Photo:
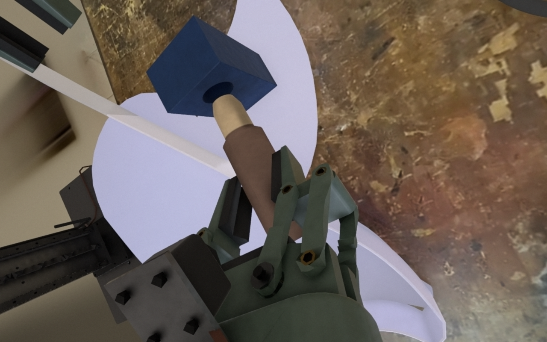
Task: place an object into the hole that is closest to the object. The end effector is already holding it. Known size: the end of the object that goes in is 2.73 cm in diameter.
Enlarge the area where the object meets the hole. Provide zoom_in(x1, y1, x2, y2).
zoom_in(120, 10, 330, 220)
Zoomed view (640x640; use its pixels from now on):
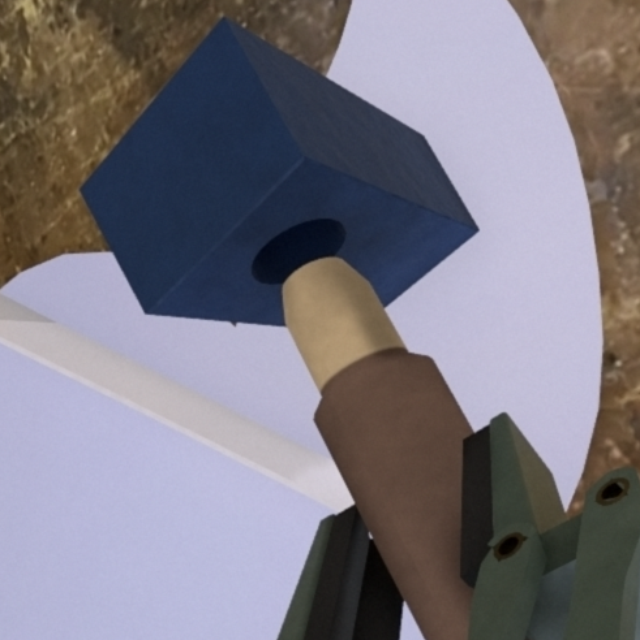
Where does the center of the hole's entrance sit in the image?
(299, 252)
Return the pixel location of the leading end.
(312, 275)
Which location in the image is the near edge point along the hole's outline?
(286, 229)
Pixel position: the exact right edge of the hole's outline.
(345, 228)
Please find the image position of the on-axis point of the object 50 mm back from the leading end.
(402, 442)
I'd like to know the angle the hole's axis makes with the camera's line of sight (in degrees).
63.4°
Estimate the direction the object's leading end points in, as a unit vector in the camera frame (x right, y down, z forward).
[-0.47, -0.87, 0.12]
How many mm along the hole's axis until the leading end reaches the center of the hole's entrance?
11.7 mm
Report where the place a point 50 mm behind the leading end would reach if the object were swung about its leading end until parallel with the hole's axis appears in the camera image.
(405, 441)
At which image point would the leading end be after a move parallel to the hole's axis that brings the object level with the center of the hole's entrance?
(291, 238)
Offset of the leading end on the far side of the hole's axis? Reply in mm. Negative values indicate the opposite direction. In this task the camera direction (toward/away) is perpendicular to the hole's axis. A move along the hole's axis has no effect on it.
-9.2
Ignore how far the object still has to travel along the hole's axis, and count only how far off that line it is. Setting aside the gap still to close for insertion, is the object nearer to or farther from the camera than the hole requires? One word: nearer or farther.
nearer
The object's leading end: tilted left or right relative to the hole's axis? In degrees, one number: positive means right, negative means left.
1.1
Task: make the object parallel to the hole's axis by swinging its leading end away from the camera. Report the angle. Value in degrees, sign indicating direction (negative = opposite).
-0.8
